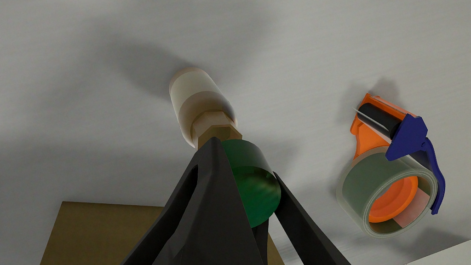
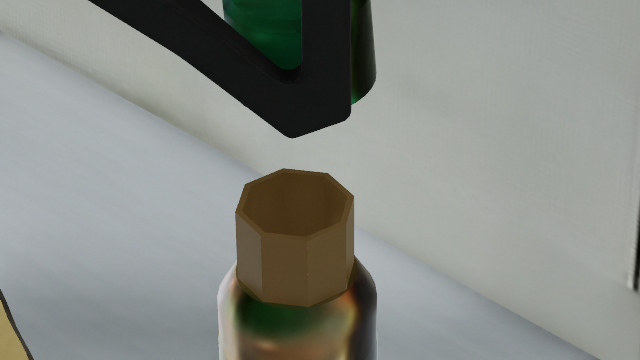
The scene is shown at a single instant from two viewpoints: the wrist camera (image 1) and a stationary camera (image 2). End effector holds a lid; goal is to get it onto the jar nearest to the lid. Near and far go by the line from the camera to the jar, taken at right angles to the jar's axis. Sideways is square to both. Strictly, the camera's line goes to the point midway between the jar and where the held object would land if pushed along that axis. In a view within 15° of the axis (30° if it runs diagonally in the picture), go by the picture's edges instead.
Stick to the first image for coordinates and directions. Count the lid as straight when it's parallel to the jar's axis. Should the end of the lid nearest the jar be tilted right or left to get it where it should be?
left
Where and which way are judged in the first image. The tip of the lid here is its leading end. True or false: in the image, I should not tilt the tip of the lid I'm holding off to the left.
False
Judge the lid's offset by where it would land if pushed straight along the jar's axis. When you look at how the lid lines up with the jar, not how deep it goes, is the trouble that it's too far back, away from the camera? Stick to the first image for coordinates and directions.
No
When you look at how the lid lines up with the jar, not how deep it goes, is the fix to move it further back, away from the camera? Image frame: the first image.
Yes
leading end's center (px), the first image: [233, 169]
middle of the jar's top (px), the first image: [220, 145]
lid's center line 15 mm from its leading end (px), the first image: [239, 189]
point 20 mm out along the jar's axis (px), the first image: [229, 164]
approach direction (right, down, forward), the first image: [-0.27, -0.44, 0.86]
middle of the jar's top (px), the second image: [294, 203]
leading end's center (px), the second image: [304, 78]
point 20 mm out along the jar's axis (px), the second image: [292, 130]
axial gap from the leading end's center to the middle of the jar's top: 31.2 mm
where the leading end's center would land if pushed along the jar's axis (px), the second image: [307, 193]
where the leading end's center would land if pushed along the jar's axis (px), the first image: [218, 138]
